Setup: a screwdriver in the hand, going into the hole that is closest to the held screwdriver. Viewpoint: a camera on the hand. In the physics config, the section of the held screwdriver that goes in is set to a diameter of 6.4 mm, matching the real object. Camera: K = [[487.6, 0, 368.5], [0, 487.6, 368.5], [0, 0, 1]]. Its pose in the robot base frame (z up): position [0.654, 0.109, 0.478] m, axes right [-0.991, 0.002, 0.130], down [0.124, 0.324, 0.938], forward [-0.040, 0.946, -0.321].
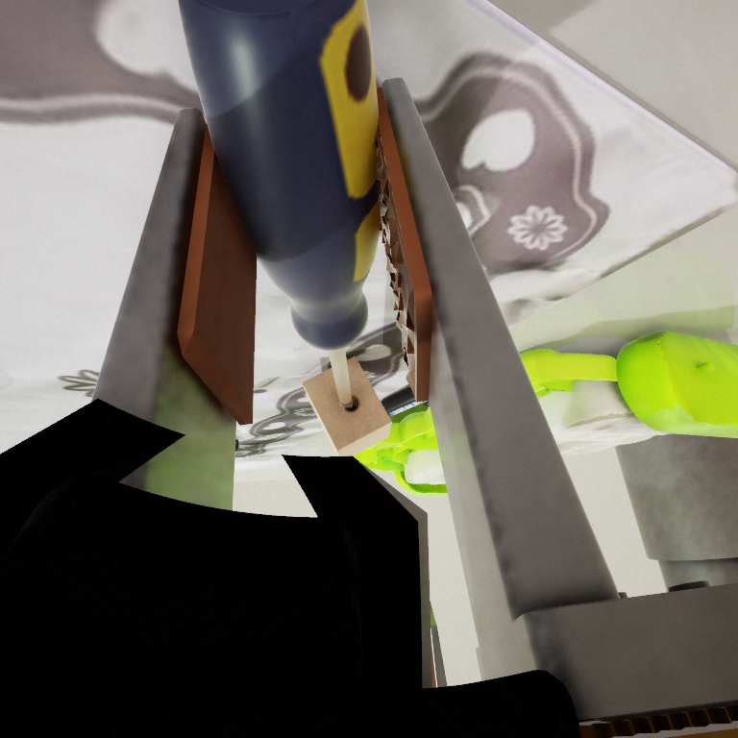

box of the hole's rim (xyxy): [343, 396, 358, 411]
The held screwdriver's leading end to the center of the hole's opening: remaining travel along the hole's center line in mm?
Can't tell exactly when looking along the axis: about 0 to 5 mm. A side view would help.
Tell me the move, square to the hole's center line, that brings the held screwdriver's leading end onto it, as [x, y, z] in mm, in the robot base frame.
[-2.2, 0.0, -1.7]
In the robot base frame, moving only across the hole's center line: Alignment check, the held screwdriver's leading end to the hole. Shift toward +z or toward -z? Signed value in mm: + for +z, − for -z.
-2
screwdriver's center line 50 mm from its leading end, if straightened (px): (342, 376)
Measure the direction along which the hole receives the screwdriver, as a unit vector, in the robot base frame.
[0.01, 1.00, 0.00]
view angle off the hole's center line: 15 deg
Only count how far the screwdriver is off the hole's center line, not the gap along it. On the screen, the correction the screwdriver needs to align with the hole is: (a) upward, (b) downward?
(a) upward
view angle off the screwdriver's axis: 15 deg
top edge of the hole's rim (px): (351, 396)
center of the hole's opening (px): (350, 403)
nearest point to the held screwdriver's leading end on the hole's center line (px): (350, 403)
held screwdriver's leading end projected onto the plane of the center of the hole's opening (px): (346, 407)
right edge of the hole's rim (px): (358, 403)
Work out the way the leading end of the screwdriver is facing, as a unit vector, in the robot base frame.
[0.00, 1.00, 0.00]
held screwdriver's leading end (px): (346, 406)
